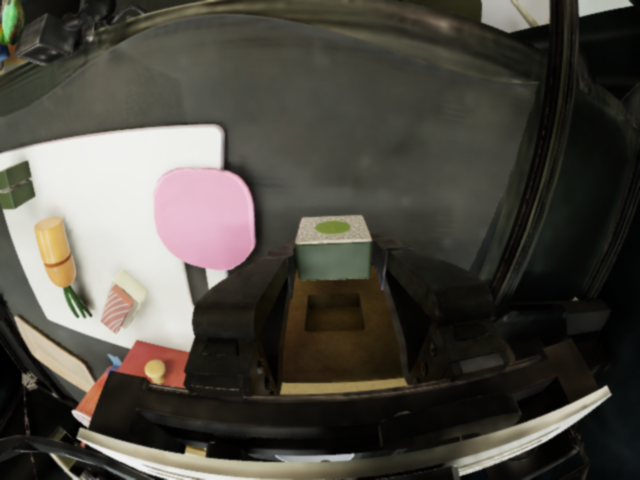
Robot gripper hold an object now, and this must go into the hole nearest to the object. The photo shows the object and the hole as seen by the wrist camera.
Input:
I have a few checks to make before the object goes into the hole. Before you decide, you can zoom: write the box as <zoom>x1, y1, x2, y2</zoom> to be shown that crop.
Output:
<zoom>260, 210, 470, 420</zoom>
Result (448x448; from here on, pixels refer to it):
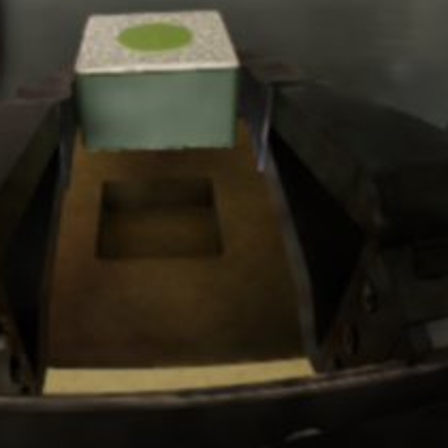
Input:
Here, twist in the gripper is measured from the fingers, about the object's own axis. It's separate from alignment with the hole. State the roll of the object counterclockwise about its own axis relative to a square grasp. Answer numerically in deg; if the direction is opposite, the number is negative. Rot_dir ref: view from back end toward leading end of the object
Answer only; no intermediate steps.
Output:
-1
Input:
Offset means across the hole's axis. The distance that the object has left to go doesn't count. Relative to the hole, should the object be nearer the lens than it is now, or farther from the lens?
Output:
Farther
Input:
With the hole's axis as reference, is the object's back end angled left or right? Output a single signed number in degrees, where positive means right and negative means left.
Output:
1
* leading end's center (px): [157, 109]
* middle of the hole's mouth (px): [158, 216]
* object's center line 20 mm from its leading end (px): [155, 41]
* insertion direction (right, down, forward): [0.06, 0.88, 0.46]
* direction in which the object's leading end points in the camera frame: [0.05, 0.88, 0.47]
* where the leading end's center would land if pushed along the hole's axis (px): [161, 234]
